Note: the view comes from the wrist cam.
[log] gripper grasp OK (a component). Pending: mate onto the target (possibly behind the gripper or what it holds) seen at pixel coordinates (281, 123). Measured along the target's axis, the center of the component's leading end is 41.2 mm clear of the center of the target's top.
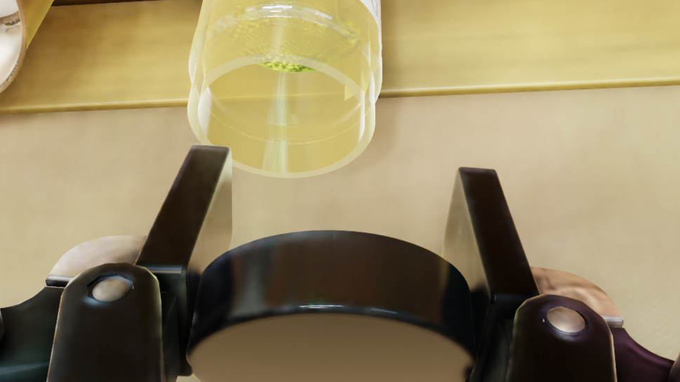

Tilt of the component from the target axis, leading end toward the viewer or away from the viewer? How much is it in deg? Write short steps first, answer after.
If it were straight, the component would be seen about 65° from end-on
It's seen about 64° from end-on
Its rear end leans 65 - 64 = 1° toward the viewer, so its leading end points away from the viewer
Final answer: away, 1°
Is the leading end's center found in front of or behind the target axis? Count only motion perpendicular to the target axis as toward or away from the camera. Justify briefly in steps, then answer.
Leading end at x=333, y=301, target at x=281, y=123
Gap along the axis ≈ 41.2 mm
Pushed straight on, it lands at x=338, y=113
Its miss has a component of 13.4 px toward the viewer
Scale that way ≈ 3.25 px/mm
Offset = 13.4 / 3.25 = 4.1 mm
Final answer: in front
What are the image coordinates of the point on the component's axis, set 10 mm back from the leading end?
x=331, y=361
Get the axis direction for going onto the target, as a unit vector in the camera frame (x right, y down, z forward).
[0.02, -0.81, 0.58]
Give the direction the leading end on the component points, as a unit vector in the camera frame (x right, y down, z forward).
[0.02, -0.80, 0.61]
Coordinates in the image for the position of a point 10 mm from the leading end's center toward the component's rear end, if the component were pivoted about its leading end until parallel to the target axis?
x=331, y=361
